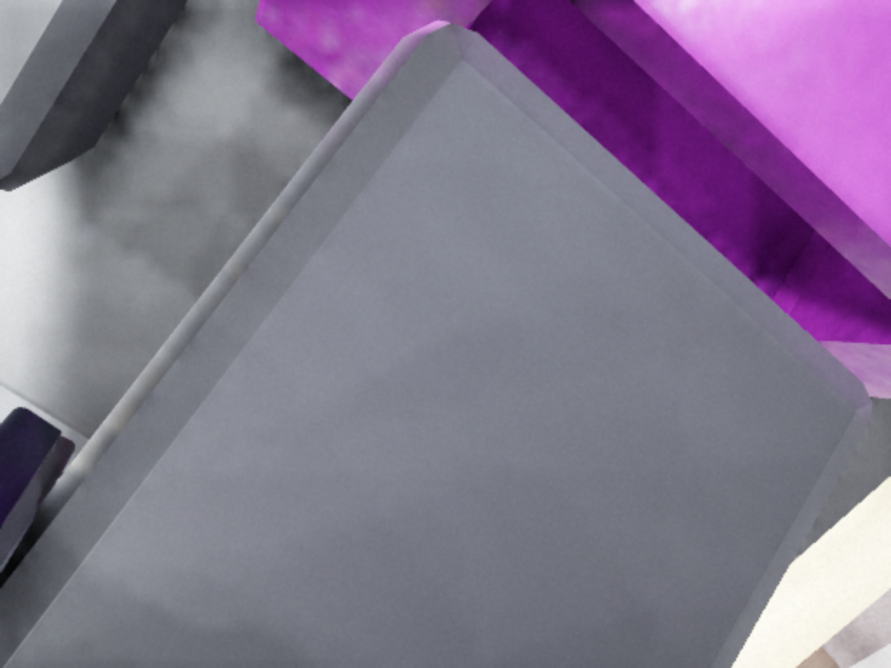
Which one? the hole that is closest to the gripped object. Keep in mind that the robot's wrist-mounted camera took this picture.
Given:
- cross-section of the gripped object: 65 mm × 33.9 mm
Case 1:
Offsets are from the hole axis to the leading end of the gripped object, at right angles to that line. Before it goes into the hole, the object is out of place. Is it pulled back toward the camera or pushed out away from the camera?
Pulled back
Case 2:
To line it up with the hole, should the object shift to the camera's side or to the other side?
the other side
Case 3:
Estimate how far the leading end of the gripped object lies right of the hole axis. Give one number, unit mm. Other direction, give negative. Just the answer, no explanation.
-3.0
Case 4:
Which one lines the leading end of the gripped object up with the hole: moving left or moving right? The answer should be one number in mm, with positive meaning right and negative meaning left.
3.0
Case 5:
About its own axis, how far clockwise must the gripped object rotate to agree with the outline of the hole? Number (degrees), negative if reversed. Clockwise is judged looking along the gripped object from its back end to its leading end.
0.5
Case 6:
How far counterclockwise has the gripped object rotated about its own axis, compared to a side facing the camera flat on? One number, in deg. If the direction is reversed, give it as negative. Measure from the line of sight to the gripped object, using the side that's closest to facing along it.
-20.7
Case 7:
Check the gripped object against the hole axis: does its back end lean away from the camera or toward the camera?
toward
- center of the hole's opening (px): [667, 194]
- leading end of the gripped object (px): [615, 229]
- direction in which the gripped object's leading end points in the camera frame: [0.56, -0.80, 0.19]
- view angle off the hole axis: 65.8°
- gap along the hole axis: 10.6 mm
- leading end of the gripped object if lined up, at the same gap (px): [623, 260]
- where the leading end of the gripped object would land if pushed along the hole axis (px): [662, 158]
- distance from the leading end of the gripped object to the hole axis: 8.3 mm
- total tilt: 2.5°
